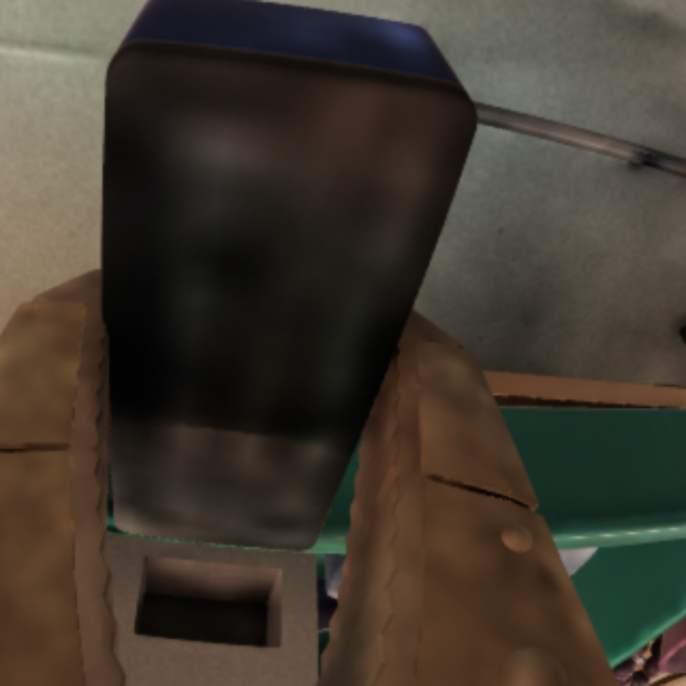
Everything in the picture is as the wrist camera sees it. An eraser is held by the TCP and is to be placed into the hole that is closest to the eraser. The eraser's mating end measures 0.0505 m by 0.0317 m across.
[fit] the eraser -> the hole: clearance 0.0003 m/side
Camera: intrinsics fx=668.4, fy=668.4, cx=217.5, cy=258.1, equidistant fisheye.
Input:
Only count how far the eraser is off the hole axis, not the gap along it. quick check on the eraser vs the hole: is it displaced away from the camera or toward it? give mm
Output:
toward the camera, 1.7 mm
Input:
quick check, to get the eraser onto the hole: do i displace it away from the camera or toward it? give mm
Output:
away from the camera, 1.7 mm
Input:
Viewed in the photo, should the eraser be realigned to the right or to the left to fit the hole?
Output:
Right
